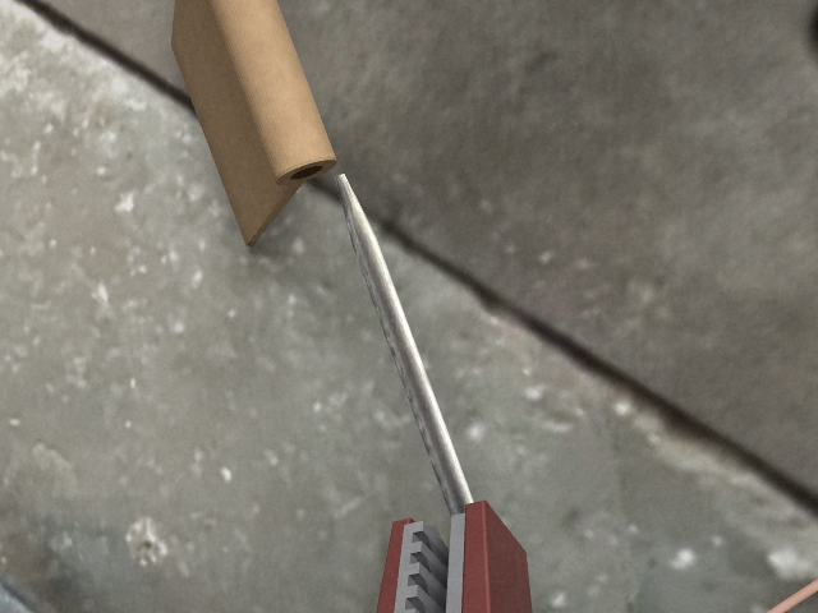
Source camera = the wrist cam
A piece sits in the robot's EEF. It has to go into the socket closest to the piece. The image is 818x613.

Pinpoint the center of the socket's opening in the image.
x=306, y=172

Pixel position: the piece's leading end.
x=339, y=176

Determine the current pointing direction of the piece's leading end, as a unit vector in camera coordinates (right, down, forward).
[-0.35, -0.94, 0.00]

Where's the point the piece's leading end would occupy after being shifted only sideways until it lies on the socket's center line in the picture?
x=308, y=177

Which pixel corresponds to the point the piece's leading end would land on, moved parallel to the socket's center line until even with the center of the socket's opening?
x=338, y=171

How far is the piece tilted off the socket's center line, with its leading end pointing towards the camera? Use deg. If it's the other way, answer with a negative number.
0

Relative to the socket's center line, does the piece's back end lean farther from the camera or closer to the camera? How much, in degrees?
0°

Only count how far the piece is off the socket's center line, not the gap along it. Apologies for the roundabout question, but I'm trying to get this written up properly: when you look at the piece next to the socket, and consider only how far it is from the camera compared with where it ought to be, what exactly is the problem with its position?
It's too far from the camera

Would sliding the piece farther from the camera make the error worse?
Yes
